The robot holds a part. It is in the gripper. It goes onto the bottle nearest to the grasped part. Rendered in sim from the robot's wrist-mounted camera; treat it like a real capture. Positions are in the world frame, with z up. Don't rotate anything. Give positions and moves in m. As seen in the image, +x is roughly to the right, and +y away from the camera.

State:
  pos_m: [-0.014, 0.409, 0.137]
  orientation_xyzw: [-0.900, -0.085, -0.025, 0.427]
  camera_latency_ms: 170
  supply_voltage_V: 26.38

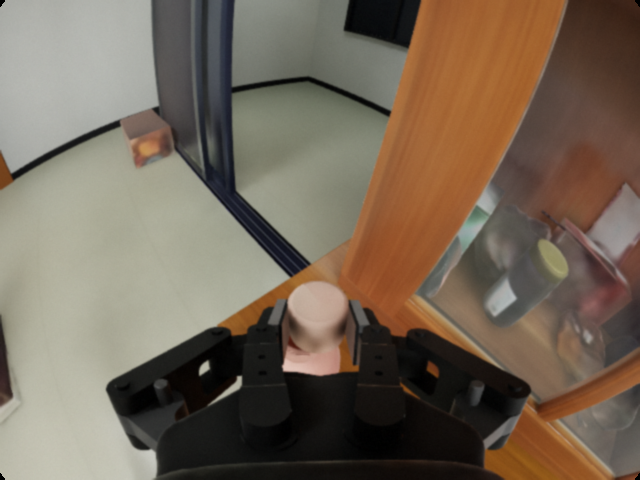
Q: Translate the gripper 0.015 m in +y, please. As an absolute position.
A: [-0.014, 0.424, 0.137]
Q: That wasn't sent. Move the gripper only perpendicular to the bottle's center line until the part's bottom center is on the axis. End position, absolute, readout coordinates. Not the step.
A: [-0.023, 0.411, 0.137]
